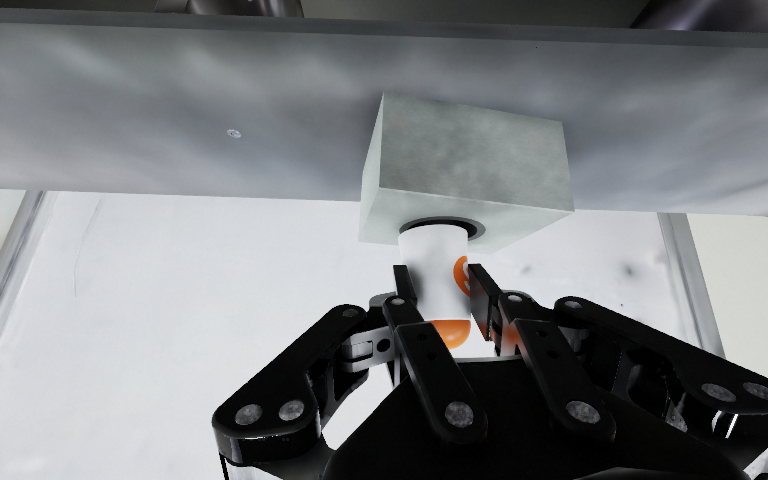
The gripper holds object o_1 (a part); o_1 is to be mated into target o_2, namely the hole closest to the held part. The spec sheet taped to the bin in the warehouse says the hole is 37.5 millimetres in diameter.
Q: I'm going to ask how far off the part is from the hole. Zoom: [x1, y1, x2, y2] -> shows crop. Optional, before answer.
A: [320, 160, 500, 340]
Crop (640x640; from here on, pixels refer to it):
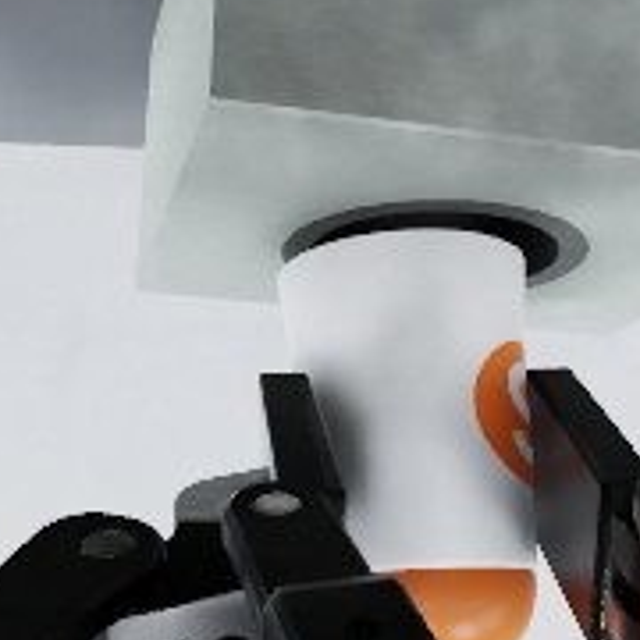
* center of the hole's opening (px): (432, 256)
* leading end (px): (399, 273)
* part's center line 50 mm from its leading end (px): (428, 620)
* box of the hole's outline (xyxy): [309, 211, 559, 292]
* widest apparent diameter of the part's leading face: 247 px
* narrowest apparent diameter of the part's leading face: 79 px
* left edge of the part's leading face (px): (277, 283)
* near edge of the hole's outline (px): (433, 211)
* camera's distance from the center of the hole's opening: 18.0 cm
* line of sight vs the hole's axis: 71 degrees
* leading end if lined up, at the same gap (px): (432, 279)
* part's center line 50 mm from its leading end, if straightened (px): (400, 620)
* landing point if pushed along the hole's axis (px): (398, 249)
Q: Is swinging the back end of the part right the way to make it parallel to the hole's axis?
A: no
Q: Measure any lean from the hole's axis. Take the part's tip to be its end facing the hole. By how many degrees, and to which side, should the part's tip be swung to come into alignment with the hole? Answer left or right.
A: 4 degrees, right
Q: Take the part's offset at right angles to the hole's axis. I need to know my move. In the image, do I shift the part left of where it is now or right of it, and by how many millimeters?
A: Right of it, 5 mm
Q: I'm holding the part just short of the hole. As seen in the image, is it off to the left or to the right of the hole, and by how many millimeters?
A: To the left, 5 mm
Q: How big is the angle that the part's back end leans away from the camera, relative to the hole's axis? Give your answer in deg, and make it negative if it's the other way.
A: -1
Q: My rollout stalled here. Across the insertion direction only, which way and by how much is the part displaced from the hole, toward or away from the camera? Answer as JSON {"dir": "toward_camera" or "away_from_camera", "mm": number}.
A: {"dir": "toward_camera", "mm": 3}
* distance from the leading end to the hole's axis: 6 mm
